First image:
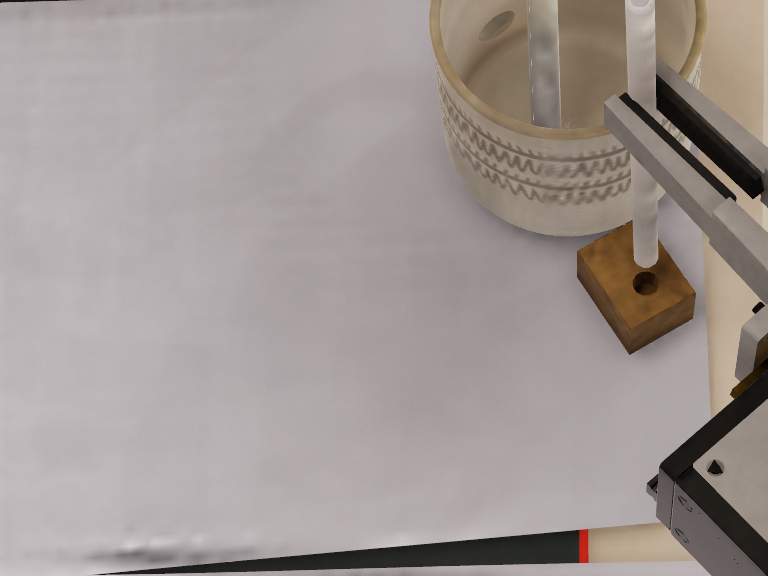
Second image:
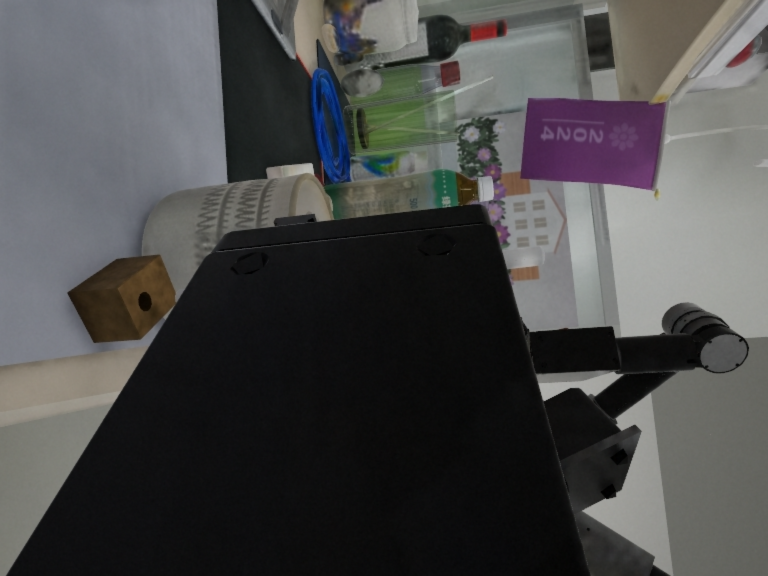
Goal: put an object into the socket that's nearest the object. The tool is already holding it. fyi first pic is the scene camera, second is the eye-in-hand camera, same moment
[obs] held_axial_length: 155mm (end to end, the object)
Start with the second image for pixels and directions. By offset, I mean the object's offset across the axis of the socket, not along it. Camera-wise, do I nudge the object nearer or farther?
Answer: nearer
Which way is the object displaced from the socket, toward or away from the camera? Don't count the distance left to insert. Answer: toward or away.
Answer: away
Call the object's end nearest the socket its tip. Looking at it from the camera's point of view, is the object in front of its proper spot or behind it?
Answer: behind
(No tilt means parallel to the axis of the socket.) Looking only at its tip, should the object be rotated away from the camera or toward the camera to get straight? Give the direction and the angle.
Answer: Away from the camera, 2.8°
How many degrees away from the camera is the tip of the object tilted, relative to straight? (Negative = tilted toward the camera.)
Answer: -2.8°
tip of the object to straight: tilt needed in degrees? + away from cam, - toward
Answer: +2.8°
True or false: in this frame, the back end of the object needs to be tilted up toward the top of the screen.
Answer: False
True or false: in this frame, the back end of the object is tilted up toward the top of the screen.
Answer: True
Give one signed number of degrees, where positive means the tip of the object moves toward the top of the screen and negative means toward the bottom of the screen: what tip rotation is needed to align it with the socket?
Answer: 1.8
